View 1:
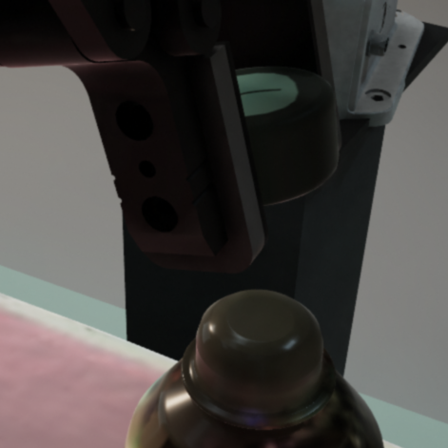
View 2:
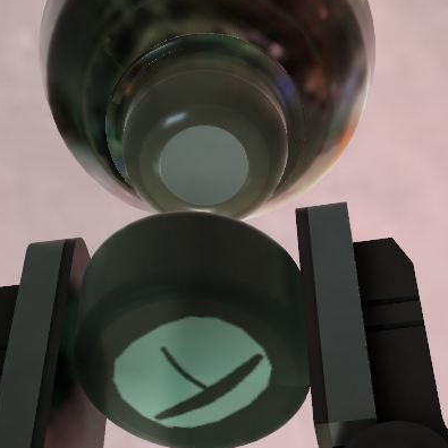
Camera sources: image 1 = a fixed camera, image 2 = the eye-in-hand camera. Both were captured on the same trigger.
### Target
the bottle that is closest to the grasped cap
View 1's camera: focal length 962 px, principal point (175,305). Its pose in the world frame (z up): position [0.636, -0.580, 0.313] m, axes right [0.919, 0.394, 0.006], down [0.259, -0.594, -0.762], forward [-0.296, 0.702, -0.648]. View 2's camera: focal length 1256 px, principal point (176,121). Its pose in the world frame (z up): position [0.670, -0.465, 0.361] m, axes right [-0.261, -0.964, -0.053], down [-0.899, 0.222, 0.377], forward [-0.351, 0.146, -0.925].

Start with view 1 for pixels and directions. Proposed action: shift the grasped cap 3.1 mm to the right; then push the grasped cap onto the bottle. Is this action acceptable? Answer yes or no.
No. Tilt the grasped cap's tail end 8° to the right and 5° toward the viewer, pivoting on its leading end. Then make that move, and push it straight on.
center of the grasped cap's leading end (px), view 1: (256,173)
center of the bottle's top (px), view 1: (261,318)
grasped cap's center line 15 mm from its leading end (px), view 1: (249,94)
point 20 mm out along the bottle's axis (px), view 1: (268,237)
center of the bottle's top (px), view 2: (203,165)
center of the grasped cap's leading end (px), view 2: (195,293)
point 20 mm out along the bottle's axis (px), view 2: (199,224)
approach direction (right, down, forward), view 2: [0.05, -0.38, 0.92]
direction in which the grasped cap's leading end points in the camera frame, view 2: [0.05, -0.53, 0.85]
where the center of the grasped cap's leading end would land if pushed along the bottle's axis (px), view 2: (204,186)
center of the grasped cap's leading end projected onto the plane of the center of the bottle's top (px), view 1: (246,311)
